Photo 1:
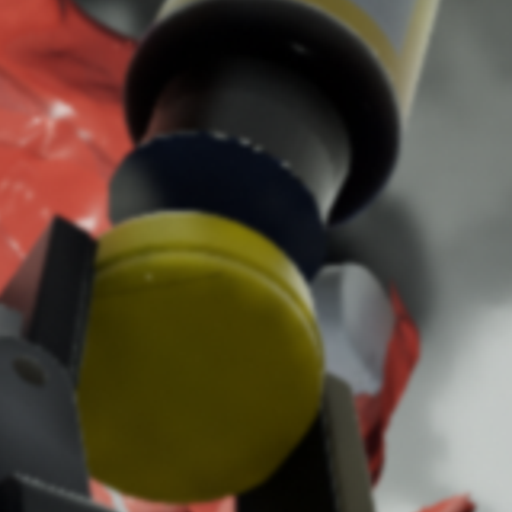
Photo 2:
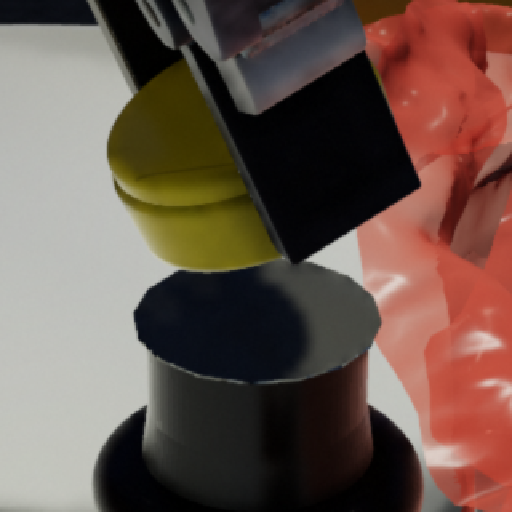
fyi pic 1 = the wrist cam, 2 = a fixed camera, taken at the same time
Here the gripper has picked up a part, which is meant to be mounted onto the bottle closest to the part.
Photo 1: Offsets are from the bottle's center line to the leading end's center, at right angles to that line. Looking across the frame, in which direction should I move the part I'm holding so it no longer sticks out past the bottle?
To the left.

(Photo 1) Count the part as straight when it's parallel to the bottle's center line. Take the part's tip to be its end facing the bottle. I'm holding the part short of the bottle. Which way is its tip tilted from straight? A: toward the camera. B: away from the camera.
B

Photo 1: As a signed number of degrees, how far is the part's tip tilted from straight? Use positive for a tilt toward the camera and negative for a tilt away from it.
-19°

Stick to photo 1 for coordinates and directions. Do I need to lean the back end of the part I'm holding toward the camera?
No.

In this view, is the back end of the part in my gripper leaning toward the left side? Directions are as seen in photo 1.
No

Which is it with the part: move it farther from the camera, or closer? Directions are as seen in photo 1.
Move it closer to the camera, 3.9 mm.

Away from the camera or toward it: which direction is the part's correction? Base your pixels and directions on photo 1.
Toward the camera.

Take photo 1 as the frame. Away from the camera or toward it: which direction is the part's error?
Away from the camera.
